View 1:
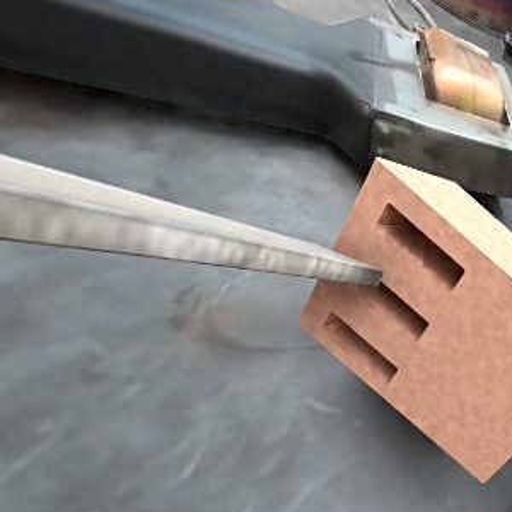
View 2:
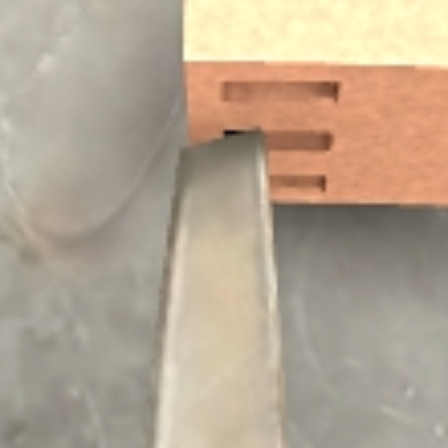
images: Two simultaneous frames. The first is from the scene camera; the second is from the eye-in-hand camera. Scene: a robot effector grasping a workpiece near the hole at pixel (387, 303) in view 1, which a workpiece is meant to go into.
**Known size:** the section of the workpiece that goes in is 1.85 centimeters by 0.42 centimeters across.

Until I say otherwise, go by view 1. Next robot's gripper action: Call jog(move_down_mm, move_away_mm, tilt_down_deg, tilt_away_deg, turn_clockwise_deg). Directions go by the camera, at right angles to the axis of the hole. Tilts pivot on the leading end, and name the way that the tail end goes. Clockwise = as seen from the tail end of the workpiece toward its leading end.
jog(9.5, -5.3, 10, 12, 20)
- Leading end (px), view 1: (346, 265)
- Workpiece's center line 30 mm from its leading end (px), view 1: (190, 233)
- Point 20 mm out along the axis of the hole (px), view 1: (307, 324)
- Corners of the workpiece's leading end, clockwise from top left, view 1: (313, 243), (384, 271), (378, 287), (308, 260)
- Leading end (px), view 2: (222, 145)
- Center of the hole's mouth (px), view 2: (277, 141)
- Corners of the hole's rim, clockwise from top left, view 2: (222, 130), (333, 132), (330, 152), (223, 151)
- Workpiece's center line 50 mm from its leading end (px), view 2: (217, 347)
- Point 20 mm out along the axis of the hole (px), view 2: (279, 229)
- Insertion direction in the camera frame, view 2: [0.05, -0.92, 0.39]
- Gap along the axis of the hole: 0.25 cm
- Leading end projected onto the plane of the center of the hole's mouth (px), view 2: (222, 134)
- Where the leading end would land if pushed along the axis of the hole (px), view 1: (355, 264)
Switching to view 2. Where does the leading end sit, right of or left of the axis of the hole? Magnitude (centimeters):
Left, 1.07 cm
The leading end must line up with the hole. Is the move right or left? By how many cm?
Right, 1.07 cm
